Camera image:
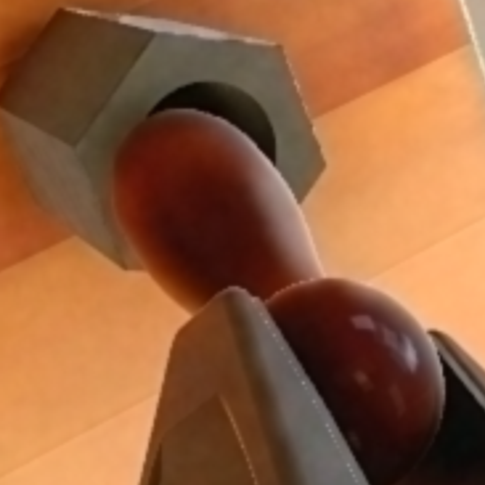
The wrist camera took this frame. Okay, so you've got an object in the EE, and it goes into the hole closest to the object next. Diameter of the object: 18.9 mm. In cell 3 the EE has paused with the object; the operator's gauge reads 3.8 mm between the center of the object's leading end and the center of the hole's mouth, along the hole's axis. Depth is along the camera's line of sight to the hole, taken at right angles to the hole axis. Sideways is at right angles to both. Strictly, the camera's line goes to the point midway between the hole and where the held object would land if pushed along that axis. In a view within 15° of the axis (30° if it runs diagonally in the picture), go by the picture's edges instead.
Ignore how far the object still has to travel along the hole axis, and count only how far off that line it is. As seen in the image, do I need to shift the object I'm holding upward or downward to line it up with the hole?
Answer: upward

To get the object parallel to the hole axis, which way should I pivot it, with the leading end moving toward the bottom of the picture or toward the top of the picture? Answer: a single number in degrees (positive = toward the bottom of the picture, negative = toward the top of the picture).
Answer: 9

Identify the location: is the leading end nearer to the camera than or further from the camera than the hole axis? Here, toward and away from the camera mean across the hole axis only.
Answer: nearer

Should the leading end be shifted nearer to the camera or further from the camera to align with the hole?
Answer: further

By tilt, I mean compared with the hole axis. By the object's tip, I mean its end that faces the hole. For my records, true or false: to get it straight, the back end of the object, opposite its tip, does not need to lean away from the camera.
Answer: False

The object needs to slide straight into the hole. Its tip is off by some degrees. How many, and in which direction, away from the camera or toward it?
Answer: 4 degrees, away from the camera.

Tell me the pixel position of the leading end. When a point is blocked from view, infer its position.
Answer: [176, 172]

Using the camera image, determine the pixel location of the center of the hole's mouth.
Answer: [206, 157]

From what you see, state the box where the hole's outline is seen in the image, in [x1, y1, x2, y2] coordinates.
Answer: [133, 80, 276, 232]

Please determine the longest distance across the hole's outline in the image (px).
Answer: 154

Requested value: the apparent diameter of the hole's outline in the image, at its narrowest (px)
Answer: 140

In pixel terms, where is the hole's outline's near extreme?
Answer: [140, 126]

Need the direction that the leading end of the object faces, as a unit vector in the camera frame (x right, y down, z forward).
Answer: [-0.28, -0.24, 0.93]

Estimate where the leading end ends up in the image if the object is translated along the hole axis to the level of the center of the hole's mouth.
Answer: [166, 167]

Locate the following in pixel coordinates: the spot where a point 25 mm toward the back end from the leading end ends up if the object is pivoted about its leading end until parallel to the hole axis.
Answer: [255, 211]
